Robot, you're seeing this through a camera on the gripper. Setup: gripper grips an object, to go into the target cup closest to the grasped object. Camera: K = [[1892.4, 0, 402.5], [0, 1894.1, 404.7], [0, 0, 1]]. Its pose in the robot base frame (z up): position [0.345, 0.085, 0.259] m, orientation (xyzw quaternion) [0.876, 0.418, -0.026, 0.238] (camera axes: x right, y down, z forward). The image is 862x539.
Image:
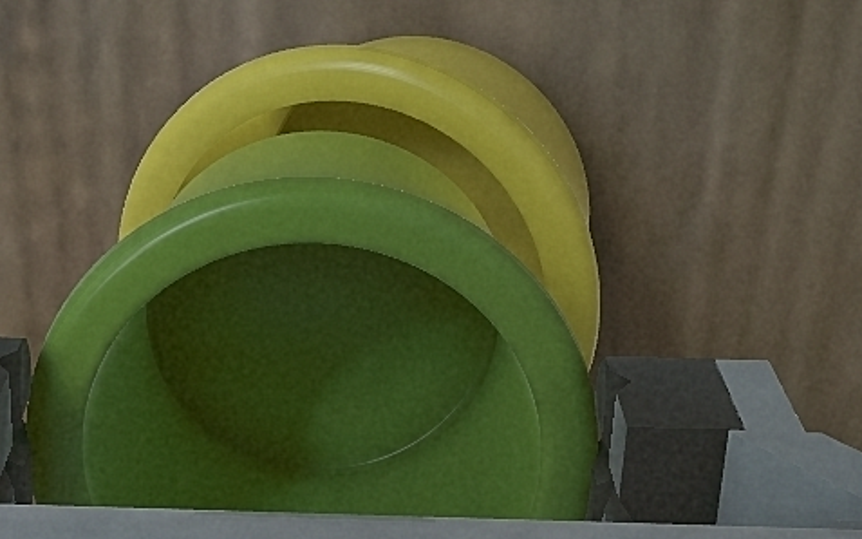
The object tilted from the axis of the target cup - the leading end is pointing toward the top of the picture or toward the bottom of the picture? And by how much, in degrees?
Up, 1 deg
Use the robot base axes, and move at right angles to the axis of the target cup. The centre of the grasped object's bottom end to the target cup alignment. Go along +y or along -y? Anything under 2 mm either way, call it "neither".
neither
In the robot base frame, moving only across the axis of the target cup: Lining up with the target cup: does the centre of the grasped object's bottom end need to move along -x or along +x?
+x
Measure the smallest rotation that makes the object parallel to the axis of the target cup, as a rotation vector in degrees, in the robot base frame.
[10, -11, 0]
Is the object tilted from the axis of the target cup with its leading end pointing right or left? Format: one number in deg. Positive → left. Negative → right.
15
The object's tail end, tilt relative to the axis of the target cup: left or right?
Right
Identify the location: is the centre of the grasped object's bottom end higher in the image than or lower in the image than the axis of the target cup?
Higher
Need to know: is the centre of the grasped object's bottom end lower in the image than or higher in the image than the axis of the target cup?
Higher
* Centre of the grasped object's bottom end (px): (323, 308)
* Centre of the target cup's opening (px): (347, 299)
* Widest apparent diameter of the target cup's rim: 405 px
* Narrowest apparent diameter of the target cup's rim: 362 px
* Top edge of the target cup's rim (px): (344, 100)
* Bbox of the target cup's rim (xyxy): [157, 100, 547, 481]
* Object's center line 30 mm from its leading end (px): (314, 431)
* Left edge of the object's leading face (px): (138, 309)
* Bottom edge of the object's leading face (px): (326, 472)
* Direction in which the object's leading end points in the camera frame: [-0.01, -0.42, 0.91]
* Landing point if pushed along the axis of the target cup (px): (343, 283)
